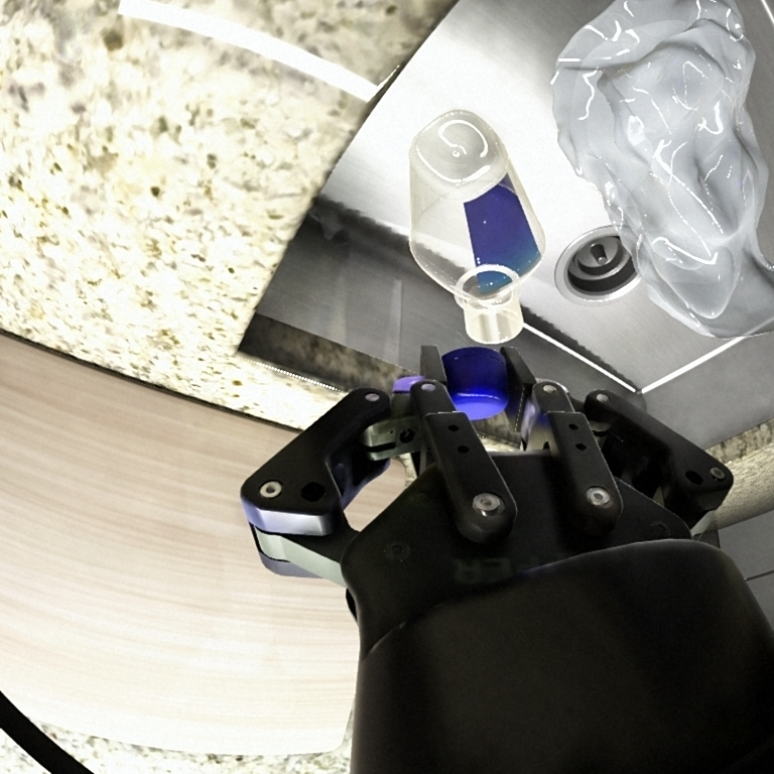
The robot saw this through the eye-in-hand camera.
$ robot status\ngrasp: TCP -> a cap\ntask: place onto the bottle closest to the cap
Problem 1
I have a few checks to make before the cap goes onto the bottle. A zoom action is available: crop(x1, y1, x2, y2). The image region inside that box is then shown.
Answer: crop(370, 280, 550, 460)
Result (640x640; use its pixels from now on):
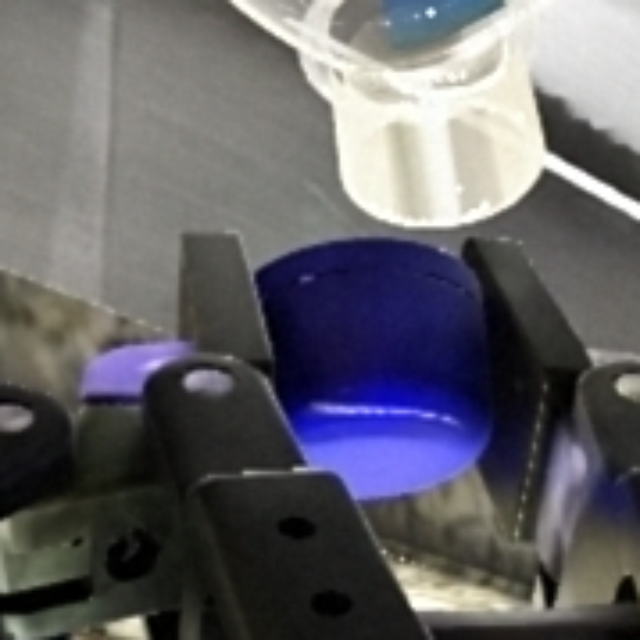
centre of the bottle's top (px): (443, 164)
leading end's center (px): (356, 304)
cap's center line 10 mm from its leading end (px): (363, 380)
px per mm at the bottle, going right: 8.1
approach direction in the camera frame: [0.03, -0.86, 0.51]
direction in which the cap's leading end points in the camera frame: [0.02, -0.89, 0.45]
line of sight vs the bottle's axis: 51°
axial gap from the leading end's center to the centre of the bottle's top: 15 mm
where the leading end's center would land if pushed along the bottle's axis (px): (345, 202)

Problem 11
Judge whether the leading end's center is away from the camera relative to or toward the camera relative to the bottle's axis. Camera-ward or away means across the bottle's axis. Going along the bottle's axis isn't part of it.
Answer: away

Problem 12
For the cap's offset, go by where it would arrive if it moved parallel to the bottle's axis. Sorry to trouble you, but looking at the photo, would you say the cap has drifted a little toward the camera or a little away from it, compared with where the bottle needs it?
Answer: away

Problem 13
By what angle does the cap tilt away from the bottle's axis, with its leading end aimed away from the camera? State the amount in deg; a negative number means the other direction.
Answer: -4

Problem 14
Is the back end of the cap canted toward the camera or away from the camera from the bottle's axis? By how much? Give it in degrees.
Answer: away, 4°

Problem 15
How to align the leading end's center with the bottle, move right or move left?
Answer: right
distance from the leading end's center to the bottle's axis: 14 mm
